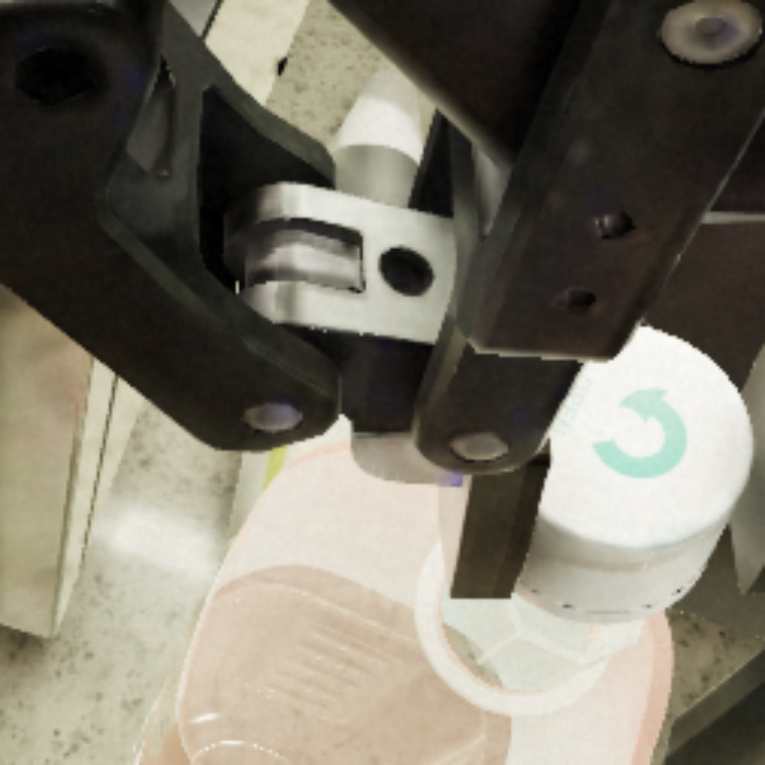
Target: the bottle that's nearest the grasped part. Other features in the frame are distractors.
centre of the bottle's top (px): [576, 577]
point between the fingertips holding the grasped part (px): [617, 522]
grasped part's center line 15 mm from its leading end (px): [614, 460]
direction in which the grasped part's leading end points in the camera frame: [-0.02, 0.32, 0.95]
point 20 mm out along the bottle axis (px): [635, 535]
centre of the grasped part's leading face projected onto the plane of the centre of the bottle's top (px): [538, 558]
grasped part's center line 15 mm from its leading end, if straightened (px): [644, 474]
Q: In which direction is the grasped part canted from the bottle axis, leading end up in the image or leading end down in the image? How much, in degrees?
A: 6° down
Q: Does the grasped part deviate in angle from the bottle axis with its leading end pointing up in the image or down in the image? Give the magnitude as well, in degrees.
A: 6° down
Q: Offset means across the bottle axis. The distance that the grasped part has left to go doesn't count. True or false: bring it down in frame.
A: True
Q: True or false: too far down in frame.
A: False
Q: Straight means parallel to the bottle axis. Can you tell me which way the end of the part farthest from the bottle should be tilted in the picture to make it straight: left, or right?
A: Right
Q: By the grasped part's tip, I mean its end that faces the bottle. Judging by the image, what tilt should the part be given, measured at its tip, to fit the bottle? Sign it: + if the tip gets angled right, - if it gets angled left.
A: -14°
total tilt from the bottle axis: 15°
